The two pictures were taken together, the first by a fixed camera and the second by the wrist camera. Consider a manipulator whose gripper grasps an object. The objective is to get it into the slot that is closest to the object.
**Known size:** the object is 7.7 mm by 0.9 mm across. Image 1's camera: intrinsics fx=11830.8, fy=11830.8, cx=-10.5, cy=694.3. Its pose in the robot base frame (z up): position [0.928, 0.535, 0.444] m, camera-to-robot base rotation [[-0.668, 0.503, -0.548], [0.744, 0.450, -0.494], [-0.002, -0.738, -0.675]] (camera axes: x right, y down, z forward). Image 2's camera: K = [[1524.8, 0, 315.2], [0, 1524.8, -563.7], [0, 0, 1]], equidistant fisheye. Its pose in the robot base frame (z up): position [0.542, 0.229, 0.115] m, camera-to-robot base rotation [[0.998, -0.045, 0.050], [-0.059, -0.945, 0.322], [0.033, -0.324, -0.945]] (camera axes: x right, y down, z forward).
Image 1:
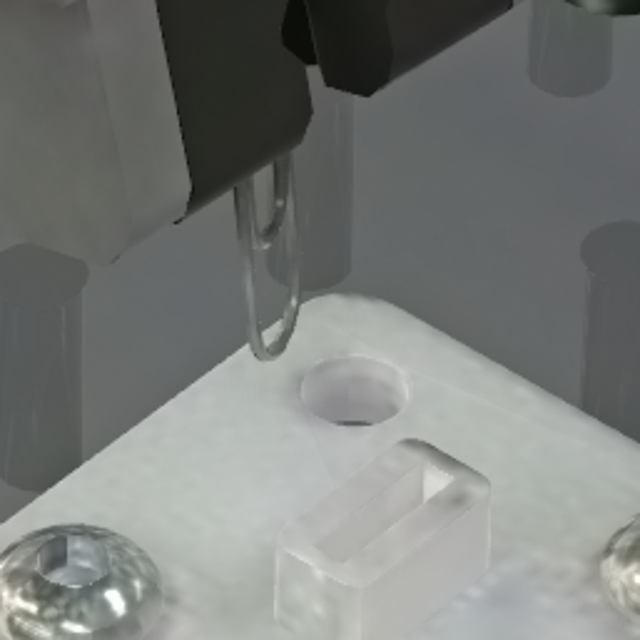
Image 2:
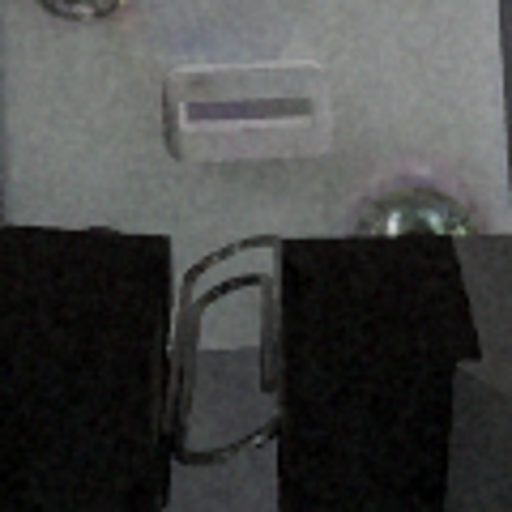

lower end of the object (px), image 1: (280, 351)
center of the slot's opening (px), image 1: (384, 510)
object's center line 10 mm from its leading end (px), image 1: (266, 207)
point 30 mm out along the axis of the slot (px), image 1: (395, 102)
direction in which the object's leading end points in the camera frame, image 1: [0.09, 0.79, 0.60]
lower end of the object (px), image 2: (235, 246)
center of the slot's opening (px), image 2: (246, 114)
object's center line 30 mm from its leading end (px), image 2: (223, 422)
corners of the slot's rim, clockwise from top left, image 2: (180, 102), (311, 96), (313, 125), (182, 132)
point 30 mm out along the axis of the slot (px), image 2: (240, 174)
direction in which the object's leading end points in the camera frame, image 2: [-0.03, 0.20, 0.98]
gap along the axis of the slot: 5.9 mm
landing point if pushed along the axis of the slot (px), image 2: (236, 231)
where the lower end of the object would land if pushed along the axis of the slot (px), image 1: (278, 429)
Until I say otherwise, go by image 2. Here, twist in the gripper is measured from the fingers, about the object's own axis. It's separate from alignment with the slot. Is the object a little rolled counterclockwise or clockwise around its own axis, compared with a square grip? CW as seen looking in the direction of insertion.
counterclockwise
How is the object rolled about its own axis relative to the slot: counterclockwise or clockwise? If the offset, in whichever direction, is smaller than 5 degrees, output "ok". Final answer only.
counterclockwise
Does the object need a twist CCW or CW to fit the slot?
It needs a 21° twist CW.
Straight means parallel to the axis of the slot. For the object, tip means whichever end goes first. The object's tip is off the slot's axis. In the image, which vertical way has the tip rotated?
Up
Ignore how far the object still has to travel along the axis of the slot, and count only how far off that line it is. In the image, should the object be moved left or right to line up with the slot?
Right
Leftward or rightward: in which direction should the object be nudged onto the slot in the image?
Rightward
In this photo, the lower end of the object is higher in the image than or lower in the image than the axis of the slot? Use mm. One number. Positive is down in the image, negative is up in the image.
9.1
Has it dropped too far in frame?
Yes
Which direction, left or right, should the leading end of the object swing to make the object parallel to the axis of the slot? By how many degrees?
0 degrees
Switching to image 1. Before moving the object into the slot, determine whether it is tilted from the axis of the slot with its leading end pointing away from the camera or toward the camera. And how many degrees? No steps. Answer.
toward, 5 degrees
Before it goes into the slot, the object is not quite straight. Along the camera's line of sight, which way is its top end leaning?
Away from the camera
